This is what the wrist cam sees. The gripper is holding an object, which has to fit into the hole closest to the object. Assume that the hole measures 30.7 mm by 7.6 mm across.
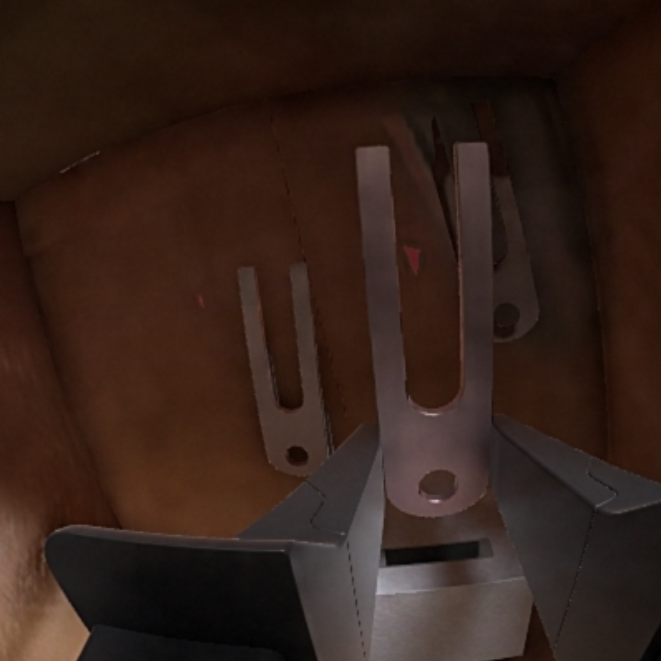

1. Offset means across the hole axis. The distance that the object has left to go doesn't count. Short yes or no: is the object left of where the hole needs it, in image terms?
No
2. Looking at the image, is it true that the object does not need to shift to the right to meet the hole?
Yes
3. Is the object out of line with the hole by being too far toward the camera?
Yes
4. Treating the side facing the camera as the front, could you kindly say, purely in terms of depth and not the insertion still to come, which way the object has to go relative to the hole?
Toward the back
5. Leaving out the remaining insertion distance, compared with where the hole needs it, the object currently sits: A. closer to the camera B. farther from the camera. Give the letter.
A
